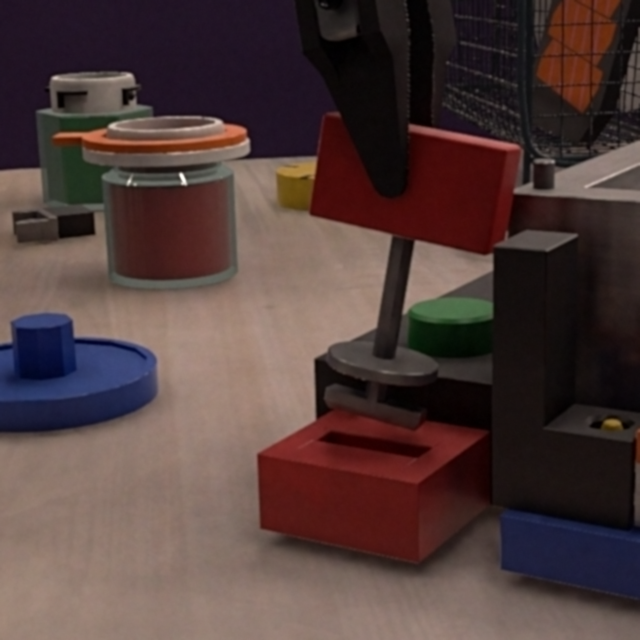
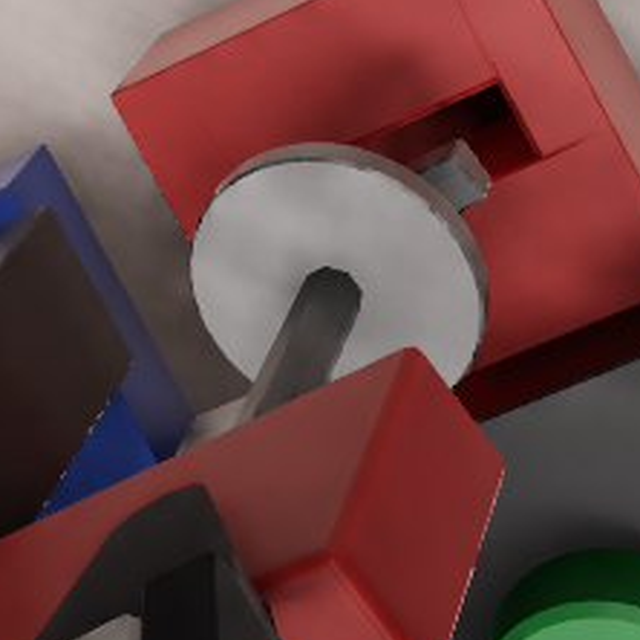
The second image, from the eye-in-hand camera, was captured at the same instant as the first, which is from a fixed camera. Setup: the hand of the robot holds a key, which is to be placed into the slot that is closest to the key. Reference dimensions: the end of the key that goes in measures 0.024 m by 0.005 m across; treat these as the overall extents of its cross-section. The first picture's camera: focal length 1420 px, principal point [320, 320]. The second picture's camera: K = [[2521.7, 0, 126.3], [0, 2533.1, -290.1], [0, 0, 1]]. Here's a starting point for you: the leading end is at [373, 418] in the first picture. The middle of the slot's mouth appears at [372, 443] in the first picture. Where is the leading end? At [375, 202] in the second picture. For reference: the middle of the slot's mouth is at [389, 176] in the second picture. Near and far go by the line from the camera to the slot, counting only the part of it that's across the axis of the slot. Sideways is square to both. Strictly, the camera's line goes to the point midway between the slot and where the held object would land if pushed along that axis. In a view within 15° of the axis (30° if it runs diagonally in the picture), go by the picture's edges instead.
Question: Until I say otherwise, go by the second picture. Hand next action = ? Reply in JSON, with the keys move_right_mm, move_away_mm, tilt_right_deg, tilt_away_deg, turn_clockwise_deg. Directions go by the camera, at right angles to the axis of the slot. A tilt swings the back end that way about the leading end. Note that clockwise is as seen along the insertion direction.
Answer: {"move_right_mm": 0.1, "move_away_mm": -0.2, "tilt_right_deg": 0, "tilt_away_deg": -10, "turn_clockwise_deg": 6}
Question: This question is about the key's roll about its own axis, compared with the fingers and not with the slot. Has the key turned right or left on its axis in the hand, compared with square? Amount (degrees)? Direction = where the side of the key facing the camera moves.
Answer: 7 degrees left
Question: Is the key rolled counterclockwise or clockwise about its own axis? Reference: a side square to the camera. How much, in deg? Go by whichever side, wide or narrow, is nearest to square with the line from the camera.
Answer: 32 degrees clockwise
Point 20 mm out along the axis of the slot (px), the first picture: [371, 361]
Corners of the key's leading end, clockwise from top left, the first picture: [323, 407], [331, 403], [423, 429], [416, 433]
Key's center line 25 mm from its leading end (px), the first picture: [390, 314]
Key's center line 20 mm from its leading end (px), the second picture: [317, 326]
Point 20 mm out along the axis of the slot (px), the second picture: [348, 261]
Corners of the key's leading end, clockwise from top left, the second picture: [262, 234], [464, 129], [494, 169], [290, 272]
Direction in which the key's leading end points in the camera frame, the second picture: [0.33, -0.35, 0.88]
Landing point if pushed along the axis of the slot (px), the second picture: [387, 177]
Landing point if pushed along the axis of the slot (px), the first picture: [373, 443]
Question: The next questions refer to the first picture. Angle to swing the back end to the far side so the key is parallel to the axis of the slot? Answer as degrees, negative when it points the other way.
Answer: -2
